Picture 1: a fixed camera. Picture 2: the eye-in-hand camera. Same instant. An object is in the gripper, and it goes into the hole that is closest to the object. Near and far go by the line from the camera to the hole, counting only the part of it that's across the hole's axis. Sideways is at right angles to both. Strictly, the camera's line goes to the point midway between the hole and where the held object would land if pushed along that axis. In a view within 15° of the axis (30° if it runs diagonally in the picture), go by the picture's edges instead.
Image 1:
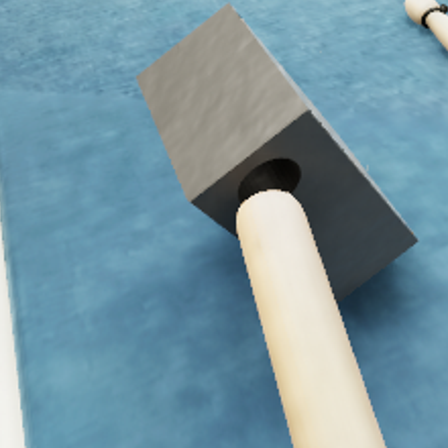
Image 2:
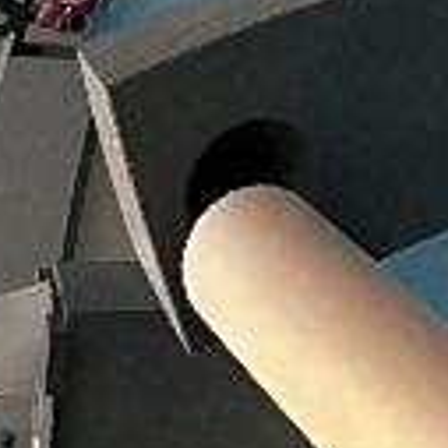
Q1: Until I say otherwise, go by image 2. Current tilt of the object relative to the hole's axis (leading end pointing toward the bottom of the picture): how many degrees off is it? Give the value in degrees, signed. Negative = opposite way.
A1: -16

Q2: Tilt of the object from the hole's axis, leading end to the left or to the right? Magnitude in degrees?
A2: Left, 4 degrees

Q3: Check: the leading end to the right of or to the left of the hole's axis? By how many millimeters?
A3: Left, 4.7 mm
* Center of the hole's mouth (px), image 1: [269, 184]
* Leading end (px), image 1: [264, 200]
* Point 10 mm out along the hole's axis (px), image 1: [288, 216]
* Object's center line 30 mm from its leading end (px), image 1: [304, 344]
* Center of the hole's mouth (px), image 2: [253, 190]
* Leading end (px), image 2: [232, 237]
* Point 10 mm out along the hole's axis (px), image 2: [275, 212]
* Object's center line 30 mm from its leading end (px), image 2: [371, 381]
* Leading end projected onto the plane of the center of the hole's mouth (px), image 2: [221, 223]
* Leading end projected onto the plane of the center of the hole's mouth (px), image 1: [253, 181]

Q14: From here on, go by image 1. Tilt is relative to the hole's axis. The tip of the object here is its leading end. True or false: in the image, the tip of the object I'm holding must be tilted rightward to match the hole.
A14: False

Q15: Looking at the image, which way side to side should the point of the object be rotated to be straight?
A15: Left
